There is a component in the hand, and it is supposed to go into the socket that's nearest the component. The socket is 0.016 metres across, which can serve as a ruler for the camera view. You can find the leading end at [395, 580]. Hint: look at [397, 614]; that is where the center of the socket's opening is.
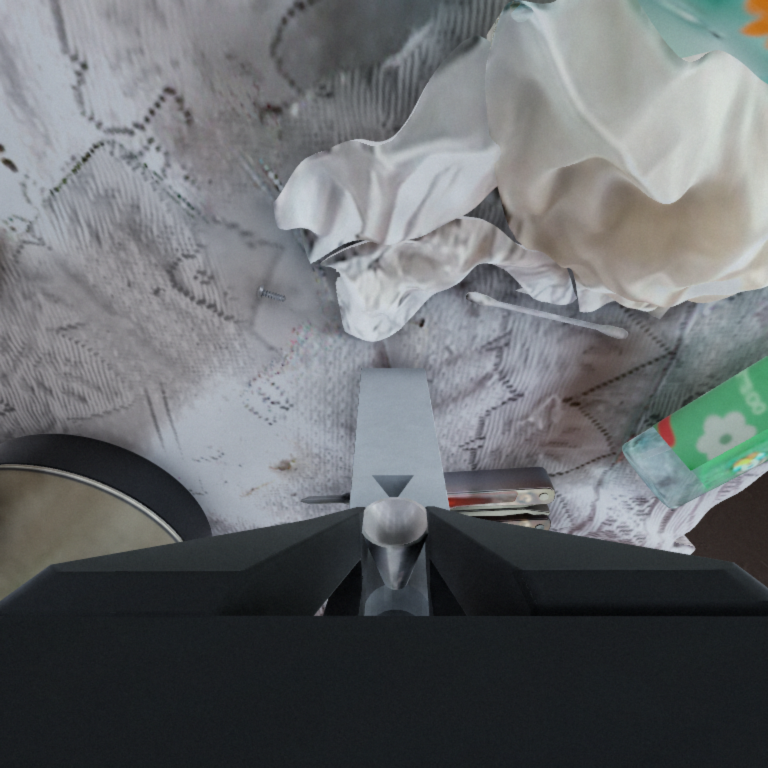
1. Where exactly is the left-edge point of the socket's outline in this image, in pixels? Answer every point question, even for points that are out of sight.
[362, 612]

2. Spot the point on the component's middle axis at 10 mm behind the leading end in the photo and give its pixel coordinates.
[396, 549]

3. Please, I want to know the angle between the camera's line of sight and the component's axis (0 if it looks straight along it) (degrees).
40°

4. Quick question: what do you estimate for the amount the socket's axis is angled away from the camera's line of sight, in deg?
31°

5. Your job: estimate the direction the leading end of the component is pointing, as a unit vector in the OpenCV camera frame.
[0.01, 0.91, 0.43]

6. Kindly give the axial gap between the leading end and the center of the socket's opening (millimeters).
5 mm

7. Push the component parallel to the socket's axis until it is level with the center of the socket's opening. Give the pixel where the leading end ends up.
[395, 592]

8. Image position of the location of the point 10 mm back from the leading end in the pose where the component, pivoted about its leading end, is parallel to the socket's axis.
[396, 553]

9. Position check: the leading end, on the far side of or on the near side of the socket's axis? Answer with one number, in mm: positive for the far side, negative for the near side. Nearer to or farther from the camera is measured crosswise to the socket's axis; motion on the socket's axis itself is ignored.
5

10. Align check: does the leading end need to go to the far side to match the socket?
no

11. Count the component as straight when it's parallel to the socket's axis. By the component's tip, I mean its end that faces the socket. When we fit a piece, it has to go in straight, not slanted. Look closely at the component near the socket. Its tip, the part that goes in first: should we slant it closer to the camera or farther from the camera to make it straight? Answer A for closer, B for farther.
B
